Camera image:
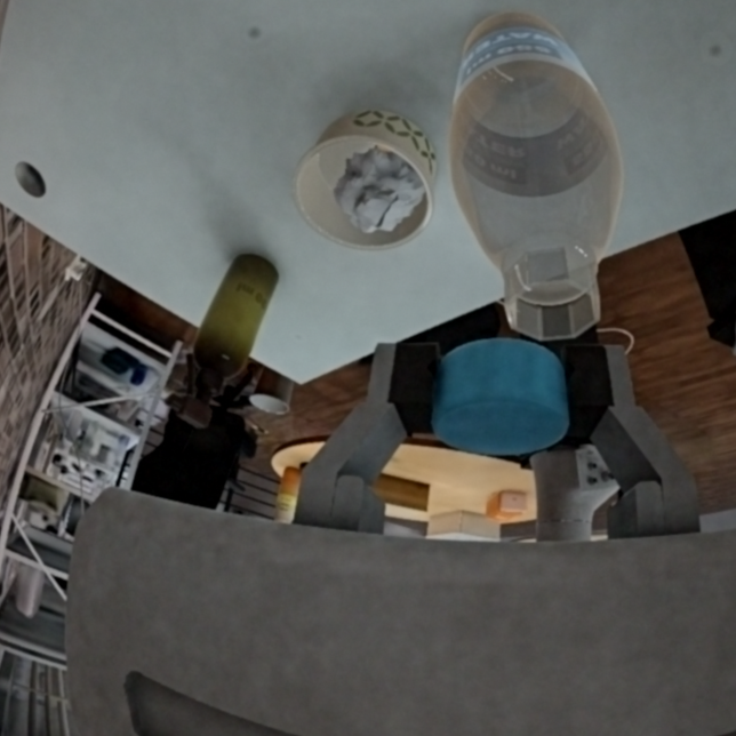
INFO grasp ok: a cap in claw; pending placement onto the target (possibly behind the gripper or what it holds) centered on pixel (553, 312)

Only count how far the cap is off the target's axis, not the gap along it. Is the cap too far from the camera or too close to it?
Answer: Too far from the camera, by 2.8 mm.
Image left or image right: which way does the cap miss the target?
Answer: Image left
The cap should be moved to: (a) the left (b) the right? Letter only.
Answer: b
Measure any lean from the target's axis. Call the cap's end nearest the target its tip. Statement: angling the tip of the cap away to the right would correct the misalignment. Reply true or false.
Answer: true
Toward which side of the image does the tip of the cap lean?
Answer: Left
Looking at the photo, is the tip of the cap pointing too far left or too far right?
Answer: It's pointing too far left.
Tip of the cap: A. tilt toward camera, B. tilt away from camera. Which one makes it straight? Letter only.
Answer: A
